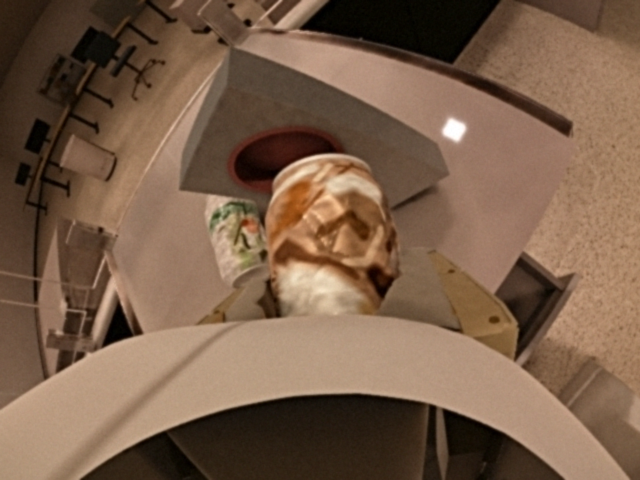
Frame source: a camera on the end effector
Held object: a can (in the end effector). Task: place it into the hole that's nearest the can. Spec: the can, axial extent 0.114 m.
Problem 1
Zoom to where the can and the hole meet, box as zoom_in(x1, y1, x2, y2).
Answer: zoom_in(140, 60, 440, 360)
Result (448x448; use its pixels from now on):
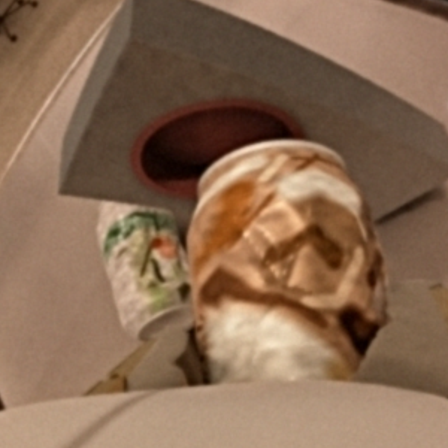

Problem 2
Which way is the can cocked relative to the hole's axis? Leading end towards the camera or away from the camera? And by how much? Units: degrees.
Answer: Away, 1°

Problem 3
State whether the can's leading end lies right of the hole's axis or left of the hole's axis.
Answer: Right

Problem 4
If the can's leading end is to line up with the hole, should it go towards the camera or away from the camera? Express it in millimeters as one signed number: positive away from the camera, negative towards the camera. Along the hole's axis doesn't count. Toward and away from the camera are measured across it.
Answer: 11.7

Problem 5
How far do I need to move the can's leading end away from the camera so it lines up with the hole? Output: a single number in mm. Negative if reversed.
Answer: 11.7

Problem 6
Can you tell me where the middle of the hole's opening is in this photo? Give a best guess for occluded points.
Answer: (218, 157)

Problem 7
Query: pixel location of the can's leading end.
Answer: (272, 184)

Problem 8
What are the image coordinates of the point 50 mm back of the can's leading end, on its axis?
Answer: (295, 317)

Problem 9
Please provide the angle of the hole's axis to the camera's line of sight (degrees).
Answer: 56°

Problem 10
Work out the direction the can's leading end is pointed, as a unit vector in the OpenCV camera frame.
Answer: [-0.15, -0.93, 0.33]

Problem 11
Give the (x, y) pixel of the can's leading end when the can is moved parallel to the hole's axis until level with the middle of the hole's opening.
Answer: (263, 134)

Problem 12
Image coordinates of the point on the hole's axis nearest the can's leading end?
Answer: (225, 206)
